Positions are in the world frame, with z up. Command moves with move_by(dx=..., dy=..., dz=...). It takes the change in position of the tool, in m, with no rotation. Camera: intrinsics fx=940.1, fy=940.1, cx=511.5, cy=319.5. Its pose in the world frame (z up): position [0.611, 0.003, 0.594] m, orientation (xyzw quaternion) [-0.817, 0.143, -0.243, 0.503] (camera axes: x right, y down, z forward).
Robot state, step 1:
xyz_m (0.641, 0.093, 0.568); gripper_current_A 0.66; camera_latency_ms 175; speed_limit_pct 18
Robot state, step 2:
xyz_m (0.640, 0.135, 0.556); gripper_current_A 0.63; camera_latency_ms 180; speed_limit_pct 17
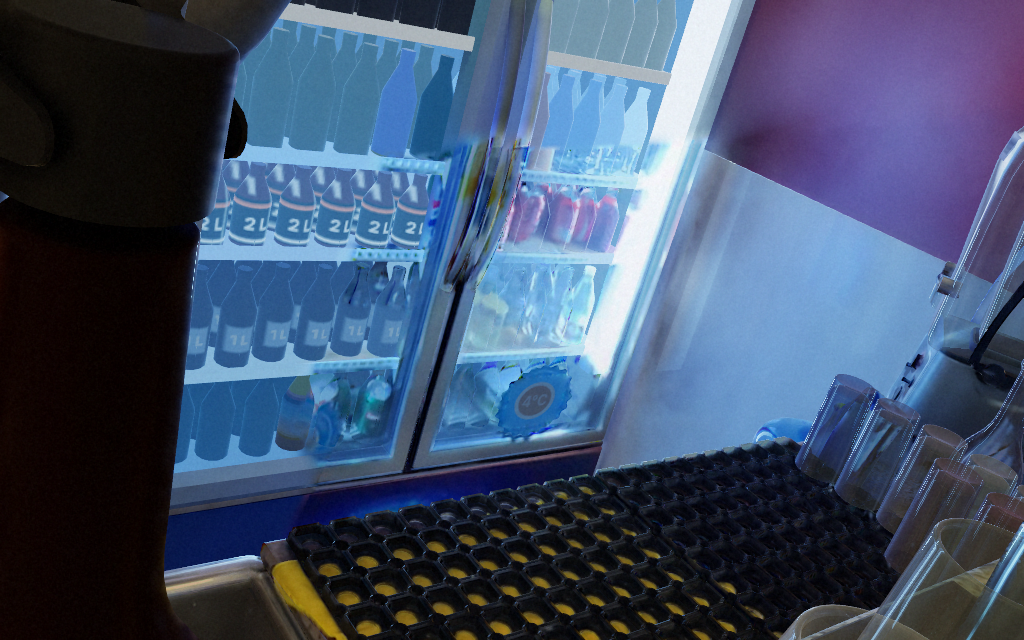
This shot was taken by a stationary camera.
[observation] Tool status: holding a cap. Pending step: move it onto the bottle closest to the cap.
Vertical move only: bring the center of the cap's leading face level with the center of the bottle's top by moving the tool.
move_by(dx=0.000, dy=0.000, dz=-0.005)
